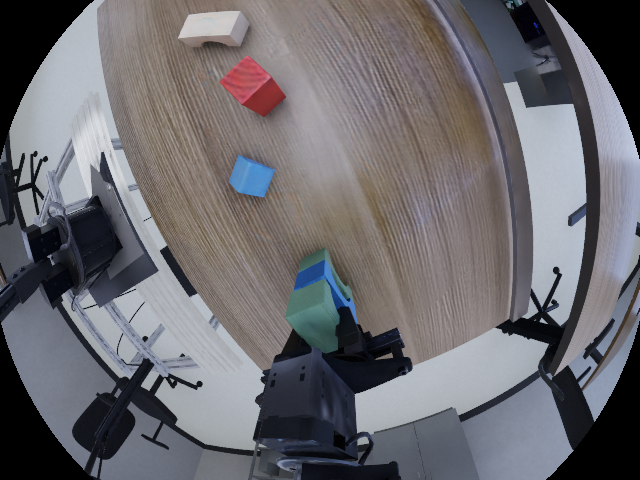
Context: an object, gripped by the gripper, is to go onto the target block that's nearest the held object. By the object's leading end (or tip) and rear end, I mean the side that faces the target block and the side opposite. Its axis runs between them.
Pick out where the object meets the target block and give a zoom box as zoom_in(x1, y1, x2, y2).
zoom_in(260, 240, 390, 370)
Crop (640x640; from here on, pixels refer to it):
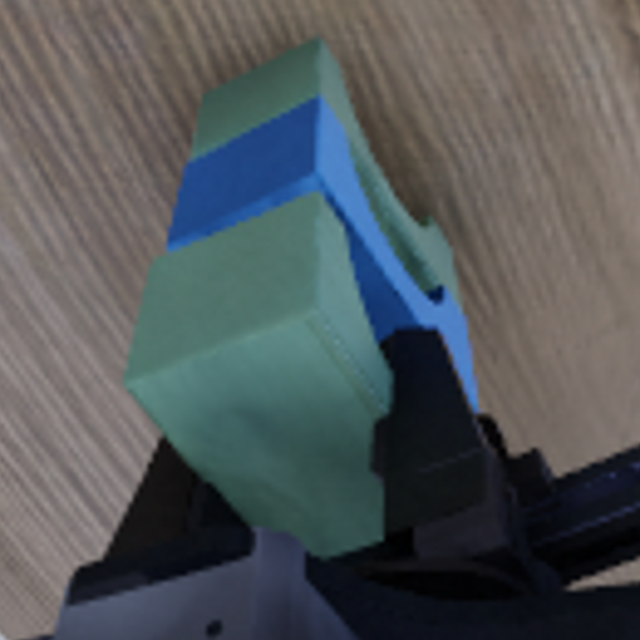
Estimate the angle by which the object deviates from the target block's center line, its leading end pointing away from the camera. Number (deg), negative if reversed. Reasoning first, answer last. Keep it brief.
Leading end at [325, 359]
30 mm back along its center line: [322, 491]
If it were straight, that would be at [322, 489]
The difference has a component of 2.2 px away from the camera
At about 4.73 px/mm, that's 2.2 / 4.73 = 0.5 mm
Its rear end leans asin(0.5 / 30) = 1° that way, so its leading end points towards the camera
Final answer: -1
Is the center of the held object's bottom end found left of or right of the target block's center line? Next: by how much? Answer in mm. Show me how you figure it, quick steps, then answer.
Leading end at [325, 359], target block at [329, 337]
Gap along the axis ≈ 8.6 mm
Pushed straight on, it lands at [326, 328]
Its miss has a component of 3.5 px left
Scale that way ≈ 5.87 px/mm
Offset = 3.5 / 5.87 = 0.6 mm
Final answer: Left, 0.6 mm
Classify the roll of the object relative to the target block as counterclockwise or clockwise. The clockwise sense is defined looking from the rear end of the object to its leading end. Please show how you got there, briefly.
Across its leading end, its midline runs from [246, 389] to [407, 326]
Matched to the target block, that would run from [248, 391] to [406, 324]
So it's rolled about 2° clockwise
Final answer: Clockwise
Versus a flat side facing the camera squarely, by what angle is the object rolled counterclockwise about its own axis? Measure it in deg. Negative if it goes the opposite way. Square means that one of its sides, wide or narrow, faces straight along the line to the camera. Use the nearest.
29
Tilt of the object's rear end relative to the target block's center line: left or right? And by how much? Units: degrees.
0 degrees
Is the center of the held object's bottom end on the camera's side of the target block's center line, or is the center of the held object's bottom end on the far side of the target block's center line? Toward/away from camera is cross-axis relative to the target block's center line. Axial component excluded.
Camera's side
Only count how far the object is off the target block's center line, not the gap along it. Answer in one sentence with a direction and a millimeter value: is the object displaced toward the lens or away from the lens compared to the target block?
It is displaced 2.1 mm toward the lens.
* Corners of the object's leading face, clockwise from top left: [149, 258], [318, 185], [482, 443], [330, 498]
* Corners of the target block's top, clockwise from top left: [160, 247], [318, 170], [483, 414], [338, 473]
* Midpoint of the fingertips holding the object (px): [336, 406]
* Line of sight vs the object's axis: 40 degrees
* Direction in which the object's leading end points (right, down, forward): [0.04, -0.37, 0.93]
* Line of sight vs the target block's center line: 38 degrees
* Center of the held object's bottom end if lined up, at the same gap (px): [329, 369]
